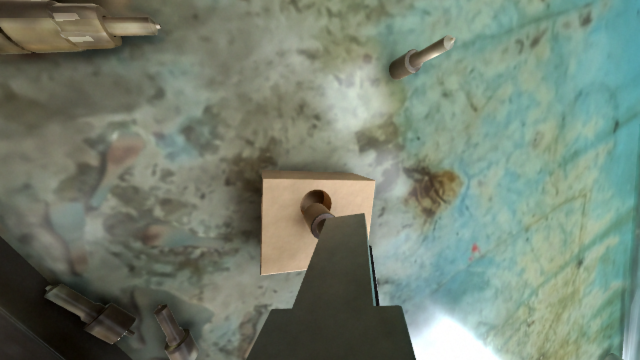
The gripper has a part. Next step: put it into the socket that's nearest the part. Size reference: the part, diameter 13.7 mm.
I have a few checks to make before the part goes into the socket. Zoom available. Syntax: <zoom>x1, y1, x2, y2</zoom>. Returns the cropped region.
<zoom>280, 160, 380, 260</zoom>
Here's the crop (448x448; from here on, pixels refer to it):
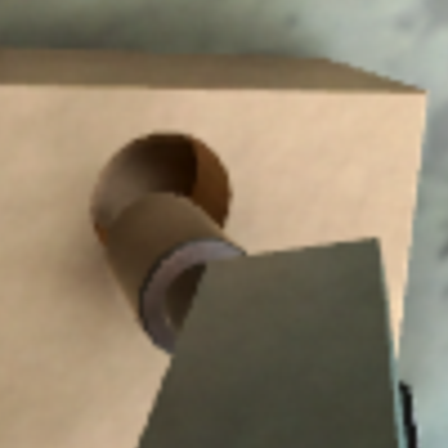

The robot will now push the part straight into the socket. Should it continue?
Not yet. Shift the part 5 mm toward the top of the picture. Then push it straight in.
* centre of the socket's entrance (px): (162, 203)
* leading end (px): (158, 245)
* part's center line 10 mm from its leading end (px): (181, 274)
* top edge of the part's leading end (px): (157, 192)
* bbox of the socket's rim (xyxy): [90, 132, 231, 272]
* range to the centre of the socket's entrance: 10.9 cm
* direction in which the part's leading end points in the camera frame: [-0.29, -0.17, 0.94]
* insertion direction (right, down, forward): [-0.28, -0.18, 0.94]
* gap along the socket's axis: 0 mm
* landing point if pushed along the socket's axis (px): (157, 244)
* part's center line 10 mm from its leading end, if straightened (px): (180, 275)
